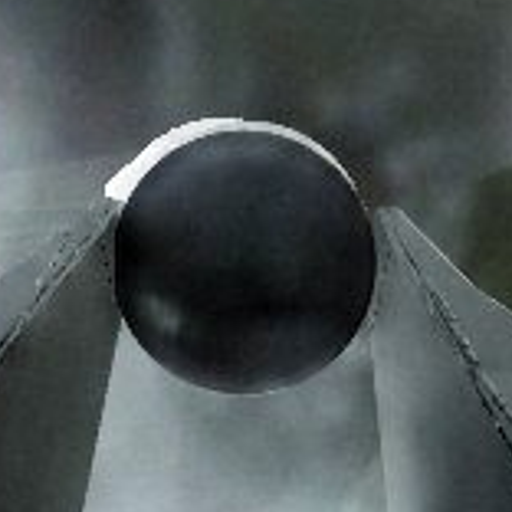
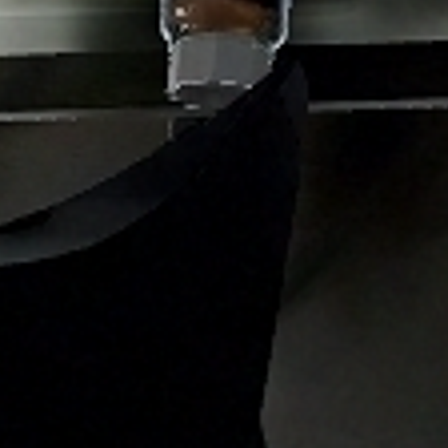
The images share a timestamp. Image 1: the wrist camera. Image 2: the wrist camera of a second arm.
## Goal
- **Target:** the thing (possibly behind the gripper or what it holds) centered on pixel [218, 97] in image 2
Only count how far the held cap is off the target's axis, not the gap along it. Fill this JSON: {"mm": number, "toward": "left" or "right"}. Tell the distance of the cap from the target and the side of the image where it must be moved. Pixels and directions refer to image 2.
{"mm": 4.1, "toward": "left"}
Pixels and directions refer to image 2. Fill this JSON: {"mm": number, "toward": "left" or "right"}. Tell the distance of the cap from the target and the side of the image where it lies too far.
{"mm": 4.1, "toward": "right"}
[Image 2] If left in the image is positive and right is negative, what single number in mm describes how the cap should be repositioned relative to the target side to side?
+4.1 mm
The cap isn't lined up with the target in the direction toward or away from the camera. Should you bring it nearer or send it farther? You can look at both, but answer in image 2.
Nearer
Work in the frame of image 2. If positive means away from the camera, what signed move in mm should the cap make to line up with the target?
-9.7 mm
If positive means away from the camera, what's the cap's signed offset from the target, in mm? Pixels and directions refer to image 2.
+9.7 mm
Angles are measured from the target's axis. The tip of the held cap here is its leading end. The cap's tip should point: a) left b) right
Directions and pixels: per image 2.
a
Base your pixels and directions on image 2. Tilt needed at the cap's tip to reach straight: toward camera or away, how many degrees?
Away, 11°
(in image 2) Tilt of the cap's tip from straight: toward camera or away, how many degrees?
Toward, 11°
